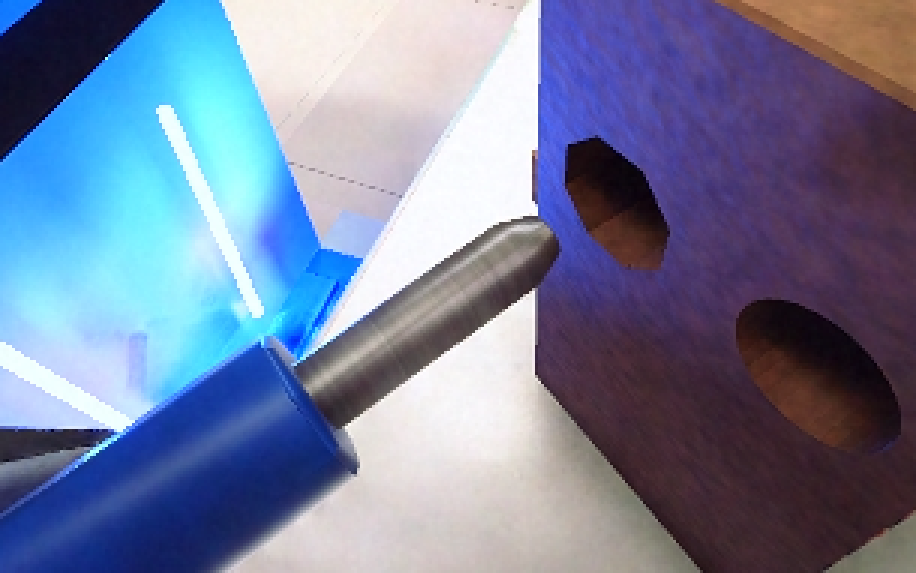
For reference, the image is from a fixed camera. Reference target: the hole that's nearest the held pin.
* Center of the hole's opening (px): (611, 206)
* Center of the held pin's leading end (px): (546, 233)
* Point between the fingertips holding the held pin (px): (139, 541)
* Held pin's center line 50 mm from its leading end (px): (134, 528)
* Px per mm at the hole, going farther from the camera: 4.3
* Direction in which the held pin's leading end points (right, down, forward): [0.81, -0.57, 0.15]
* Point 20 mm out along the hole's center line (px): (472, 290)
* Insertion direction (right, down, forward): [0.84, -0.49, 0.24]
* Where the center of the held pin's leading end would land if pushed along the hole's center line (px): (626, 184)
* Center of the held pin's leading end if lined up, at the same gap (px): (535, 252)
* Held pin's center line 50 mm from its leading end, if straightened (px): (93, 505)
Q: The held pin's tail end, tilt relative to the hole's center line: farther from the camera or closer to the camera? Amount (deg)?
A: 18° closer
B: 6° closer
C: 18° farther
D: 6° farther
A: D
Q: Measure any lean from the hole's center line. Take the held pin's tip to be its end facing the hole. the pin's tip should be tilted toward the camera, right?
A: no
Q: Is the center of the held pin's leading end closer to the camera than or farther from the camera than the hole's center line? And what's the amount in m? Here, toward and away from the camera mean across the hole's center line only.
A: Closer, 0.0052 m
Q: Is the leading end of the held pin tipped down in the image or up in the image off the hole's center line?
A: Up
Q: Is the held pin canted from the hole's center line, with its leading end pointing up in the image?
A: Yes
